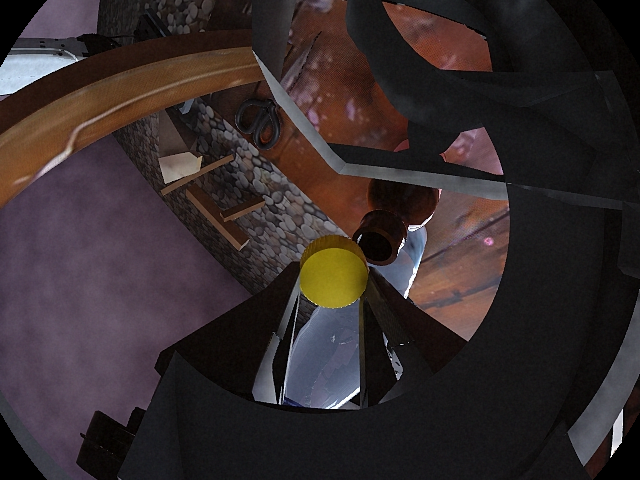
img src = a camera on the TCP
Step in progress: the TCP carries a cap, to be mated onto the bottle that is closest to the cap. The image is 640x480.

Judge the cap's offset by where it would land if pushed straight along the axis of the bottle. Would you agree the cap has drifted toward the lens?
No

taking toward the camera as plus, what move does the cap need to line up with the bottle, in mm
+4.6 mm

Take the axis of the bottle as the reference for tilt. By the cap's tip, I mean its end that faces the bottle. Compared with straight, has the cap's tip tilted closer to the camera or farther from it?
Farther from the camera.

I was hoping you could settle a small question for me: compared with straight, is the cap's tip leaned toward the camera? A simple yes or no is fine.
No

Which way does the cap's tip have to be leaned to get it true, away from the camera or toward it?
Toward

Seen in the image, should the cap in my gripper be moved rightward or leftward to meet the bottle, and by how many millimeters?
Rightward, 12.1 mm

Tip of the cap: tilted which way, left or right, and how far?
17.9° to the left
